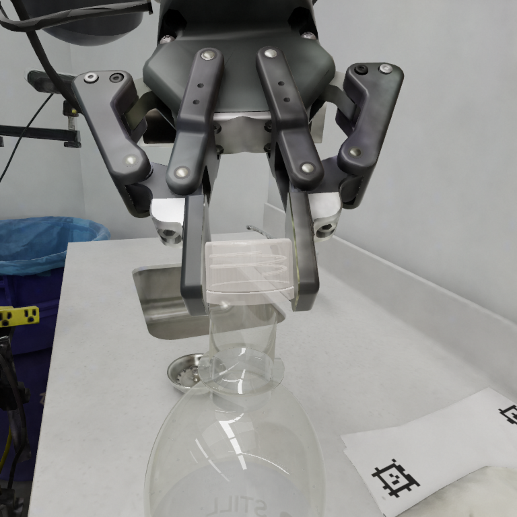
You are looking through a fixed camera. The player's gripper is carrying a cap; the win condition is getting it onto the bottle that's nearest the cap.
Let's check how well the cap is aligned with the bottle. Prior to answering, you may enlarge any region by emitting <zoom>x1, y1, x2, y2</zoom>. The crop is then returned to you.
<zoom>110, 200, 340, 430</zoom>
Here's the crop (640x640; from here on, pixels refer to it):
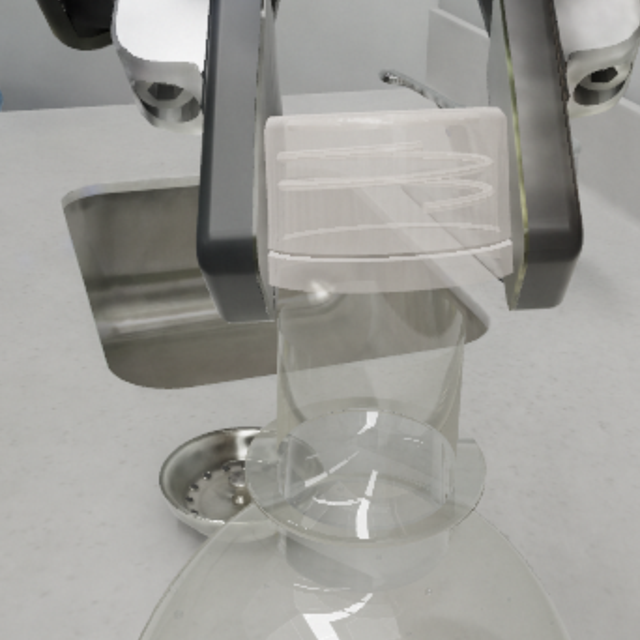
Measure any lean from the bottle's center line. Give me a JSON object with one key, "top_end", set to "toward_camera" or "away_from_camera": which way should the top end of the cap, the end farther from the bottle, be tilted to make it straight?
{"top_end": "toward_camera"}
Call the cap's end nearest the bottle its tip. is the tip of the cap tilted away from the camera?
no
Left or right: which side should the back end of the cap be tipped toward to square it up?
Right
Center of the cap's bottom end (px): (390, 270)
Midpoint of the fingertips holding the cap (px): (391, 295)
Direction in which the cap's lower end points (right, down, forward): [0.04, 1.00, 0.05]
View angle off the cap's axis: 81.5 degrees
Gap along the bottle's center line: 25 mm
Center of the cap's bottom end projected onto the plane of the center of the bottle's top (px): (381, 448)
